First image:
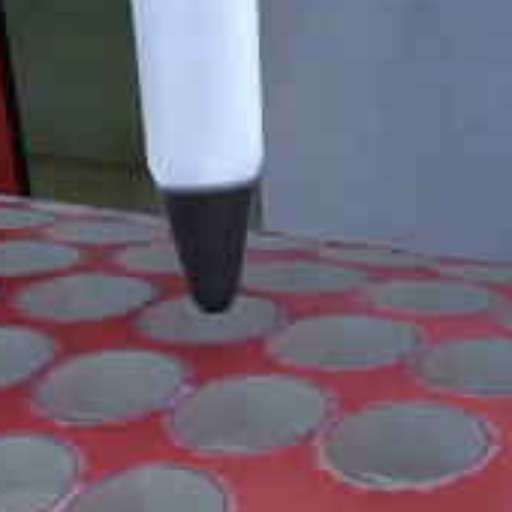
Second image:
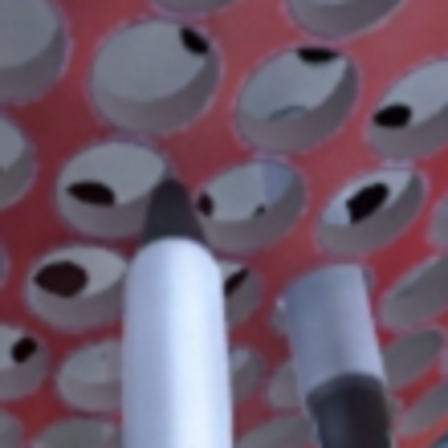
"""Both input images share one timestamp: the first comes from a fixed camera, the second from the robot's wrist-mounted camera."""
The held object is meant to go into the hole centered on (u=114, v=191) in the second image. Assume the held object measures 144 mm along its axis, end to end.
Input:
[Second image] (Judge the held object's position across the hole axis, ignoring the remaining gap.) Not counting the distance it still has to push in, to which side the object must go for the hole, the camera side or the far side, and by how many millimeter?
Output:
To the far side, 1.6 mm.
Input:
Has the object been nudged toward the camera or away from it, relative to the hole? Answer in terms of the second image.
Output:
Toward it
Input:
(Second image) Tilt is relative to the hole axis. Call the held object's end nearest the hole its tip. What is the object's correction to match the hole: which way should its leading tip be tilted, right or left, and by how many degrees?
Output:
Left, 6 degrees
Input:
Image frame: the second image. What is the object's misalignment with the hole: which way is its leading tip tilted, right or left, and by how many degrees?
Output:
Right, 6 degrees
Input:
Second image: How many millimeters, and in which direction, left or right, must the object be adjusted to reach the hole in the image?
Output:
6.3 mm, left
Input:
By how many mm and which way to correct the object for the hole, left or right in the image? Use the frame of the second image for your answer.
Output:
6.3 mm left
